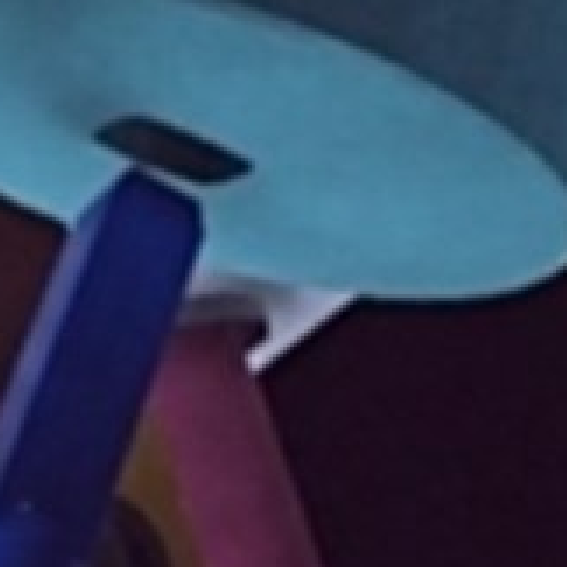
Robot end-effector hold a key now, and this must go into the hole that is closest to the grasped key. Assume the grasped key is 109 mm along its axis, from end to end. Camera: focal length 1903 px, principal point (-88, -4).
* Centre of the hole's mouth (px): (171, 151)
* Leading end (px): (152, 193)
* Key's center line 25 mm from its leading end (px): (41, 488)
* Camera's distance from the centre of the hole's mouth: 14.8 cm
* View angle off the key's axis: 62°
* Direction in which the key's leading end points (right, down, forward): [0.37, -0.78, 0.51]
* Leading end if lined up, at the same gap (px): (160, 189)
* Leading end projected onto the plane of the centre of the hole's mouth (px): (163, 156)
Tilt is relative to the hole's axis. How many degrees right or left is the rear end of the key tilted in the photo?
3° left.
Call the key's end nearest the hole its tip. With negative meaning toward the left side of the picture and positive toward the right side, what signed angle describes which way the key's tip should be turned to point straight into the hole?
-3°
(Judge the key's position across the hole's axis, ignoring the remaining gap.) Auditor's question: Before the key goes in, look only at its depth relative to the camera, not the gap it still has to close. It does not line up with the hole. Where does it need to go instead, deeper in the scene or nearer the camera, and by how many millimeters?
Nearer the camera, 2 mm
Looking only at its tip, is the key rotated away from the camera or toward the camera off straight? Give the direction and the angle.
Away from the camera, 11°
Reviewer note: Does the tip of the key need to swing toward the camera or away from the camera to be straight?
The tip needs to swing 11° toward the camera.
